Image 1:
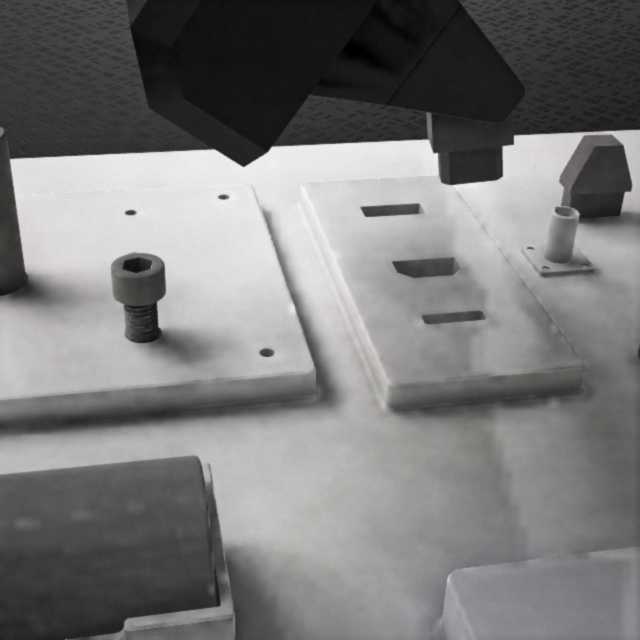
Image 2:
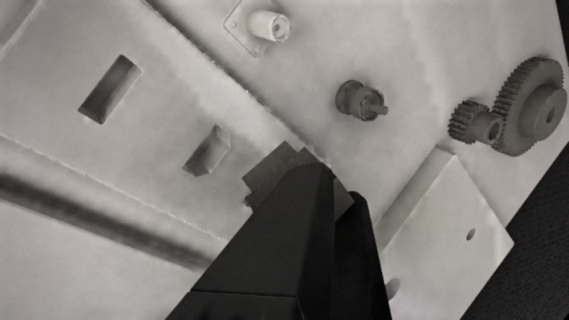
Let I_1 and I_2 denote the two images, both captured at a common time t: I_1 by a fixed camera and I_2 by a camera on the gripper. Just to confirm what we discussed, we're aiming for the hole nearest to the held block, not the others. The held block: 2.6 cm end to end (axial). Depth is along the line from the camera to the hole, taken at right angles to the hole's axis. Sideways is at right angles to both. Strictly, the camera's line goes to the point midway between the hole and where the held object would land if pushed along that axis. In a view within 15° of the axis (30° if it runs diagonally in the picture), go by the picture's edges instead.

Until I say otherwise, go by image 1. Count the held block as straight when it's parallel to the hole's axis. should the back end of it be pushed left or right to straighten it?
right
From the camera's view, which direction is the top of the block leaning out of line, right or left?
Left
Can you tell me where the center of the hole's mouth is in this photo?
(428, 267)
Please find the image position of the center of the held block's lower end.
(471, 177)
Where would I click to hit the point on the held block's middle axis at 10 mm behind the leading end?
(470, 141)
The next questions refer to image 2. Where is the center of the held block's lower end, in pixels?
(270, 167)
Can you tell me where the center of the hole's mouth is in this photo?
(209, 153)
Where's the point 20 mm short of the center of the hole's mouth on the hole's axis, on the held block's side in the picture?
(235, 177)
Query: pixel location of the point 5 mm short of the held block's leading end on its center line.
(277, 175)
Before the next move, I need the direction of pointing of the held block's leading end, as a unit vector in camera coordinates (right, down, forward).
[-0.43, -0.47, 0.77]
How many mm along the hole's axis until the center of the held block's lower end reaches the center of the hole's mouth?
27.9 mm
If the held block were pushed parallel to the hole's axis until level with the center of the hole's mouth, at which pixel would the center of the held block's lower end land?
(229, 135)
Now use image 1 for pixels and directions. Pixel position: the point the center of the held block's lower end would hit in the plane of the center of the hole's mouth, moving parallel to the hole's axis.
(460, 268)
